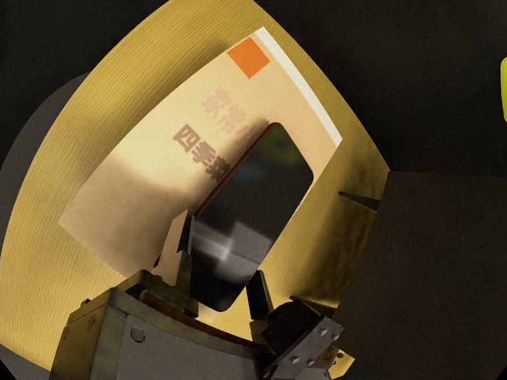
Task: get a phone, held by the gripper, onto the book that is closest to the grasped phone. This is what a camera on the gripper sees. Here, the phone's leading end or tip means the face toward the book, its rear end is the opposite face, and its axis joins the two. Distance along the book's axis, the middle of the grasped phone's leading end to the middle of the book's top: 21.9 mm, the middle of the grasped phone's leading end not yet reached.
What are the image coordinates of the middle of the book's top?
(234, 168)

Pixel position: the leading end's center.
(245, 215)

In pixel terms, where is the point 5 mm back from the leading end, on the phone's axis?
(249, 216)

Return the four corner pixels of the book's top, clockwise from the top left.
(56, 222), (263, 25), (342, 138), (210, 322)

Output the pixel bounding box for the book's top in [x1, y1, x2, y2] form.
[56, 25, 342, 322]

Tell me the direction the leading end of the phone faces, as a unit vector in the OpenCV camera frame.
[-0.60, 0.00, 0.80]

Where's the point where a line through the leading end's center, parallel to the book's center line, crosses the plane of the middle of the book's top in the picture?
(234, 210)

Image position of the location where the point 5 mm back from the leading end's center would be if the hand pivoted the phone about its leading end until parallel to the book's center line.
(248, 216)

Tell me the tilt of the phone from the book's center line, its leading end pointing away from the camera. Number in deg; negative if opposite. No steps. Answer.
-5

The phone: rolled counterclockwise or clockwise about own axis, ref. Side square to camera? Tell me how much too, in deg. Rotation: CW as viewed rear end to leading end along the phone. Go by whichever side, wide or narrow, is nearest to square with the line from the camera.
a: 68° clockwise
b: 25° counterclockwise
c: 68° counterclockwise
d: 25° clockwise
d

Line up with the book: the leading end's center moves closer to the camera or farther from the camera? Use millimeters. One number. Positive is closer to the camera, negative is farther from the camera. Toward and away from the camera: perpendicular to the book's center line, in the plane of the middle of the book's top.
10

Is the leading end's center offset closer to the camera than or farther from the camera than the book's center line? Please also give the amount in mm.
farther, 10 mm

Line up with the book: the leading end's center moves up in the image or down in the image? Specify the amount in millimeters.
up, 35 mm

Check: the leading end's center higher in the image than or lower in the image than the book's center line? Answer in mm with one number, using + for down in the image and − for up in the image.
35

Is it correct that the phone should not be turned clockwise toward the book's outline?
Yes

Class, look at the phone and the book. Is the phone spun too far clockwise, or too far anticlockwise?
clockwise

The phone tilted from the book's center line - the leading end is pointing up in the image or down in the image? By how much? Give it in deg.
down, 4°
